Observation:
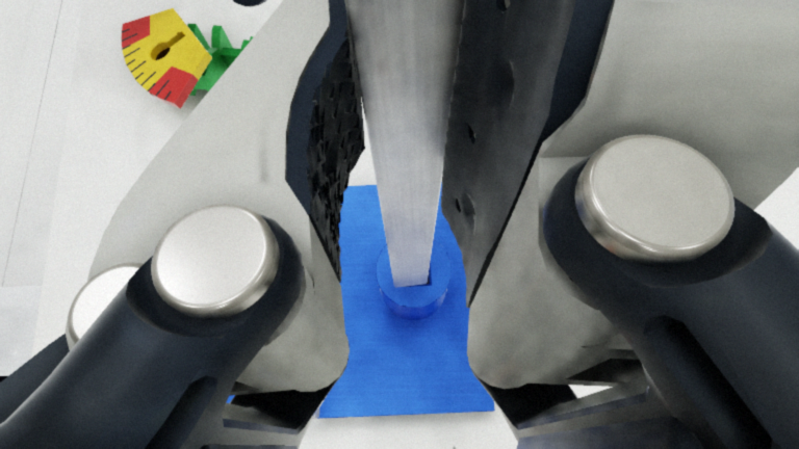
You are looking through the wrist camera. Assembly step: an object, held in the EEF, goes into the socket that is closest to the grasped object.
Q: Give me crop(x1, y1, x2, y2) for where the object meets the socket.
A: crop(360, 240, 470, 350)
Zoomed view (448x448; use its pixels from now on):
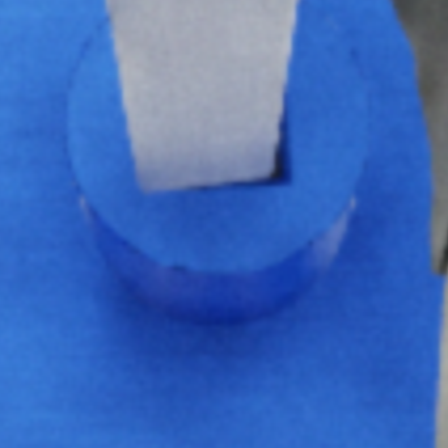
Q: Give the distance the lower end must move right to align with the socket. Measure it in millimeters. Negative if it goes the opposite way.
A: 2.1
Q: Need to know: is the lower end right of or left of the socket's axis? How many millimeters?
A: left, 2.1 mm
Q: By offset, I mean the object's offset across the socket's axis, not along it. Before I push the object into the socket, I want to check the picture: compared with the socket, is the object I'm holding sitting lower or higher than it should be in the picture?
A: lower
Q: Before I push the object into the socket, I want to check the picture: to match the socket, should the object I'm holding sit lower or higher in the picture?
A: higher
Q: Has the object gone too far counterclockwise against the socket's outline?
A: Yes
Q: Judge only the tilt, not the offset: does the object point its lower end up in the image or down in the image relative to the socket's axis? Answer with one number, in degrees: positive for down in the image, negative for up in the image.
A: 0.0
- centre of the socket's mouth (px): (217,119)
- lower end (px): (198,121)
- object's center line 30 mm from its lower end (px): (196,37)
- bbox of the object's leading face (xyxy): [125, 50, 273, 194]
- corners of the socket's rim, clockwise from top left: (149,59), (278,53), (286,180), (154,186)
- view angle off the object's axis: 14.6 degrees
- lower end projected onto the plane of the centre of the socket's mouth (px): (199,161)
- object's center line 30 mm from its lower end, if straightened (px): (195,37)
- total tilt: 0.1 degrees
